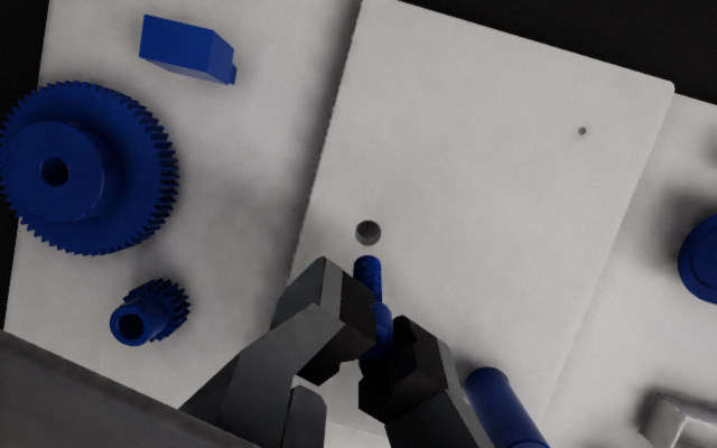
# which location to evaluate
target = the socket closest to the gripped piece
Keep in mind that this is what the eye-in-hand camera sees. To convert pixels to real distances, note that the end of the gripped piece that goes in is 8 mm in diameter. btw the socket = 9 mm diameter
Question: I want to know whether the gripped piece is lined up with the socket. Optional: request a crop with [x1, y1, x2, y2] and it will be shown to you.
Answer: [300, 190, 420, 310]
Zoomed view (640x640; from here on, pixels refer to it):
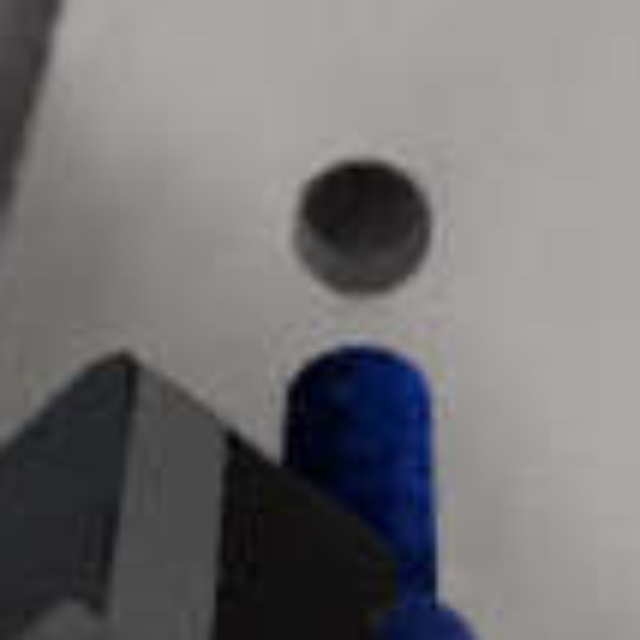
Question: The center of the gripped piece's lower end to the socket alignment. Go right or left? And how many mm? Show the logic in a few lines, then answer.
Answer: Leading end at (358, 401), socket at (361, 227)
Gap along the axis ≈ 20.8 mm
Pushed straight in, it lands at (360, 318)
Its miss has a component of 0.4 px left
Scale that way ≈ 15.19 px/mm
Offset = 0.4 / 15.19 = 0.0 mm
Final answer: 0.0 mm
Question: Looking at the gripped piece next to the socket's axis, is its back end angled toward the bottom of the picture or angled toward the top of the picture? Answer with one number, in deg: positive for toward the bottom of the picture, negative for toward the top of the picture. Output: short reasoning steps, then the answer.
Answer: Leading end at (358, 401)
10 mm back along its center line: (356, 523)
If it were straight, that would be at (357, 454)
The difference has a component of 74.7 px toward the bottom of the picture
At about 19.16 px/mm, that's 74.7 / 19.16 = 3.9 mm
Its back end leans asin(3.9 / 10) = 23° that way, so its leading end points toward the top of the picture
Final answer: 23
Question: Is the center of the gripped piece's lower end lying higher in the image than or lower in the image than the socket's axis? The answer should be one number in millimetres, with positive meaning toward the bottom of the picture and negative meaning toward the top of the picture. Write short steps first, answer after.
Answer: Leading end at (358, 401), socket at (361, 227)
Gap along the axis ≈ 20.8 mm
Pushed straight in, it lands at (360, 318)
Its miss has a component of 90.3 px toward the bottom of the picture
Scale that way ≈ 14.91 px/mm
Offset = 90.3 / 14.91 = 6.1 mm
Final answer: 6.1
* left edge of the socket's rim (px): (292, 227)
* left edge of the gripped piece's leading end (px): (284, 400)
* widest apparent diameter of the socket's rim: 137 px
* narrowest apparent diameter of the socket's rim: 133 px
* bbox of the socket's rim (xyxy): [292, 160, 429, 294]
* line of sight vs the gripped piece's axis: 38 deg
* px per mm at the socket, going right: 15.2
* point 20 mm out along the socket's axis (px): (359, 290)
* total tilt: 23 deg
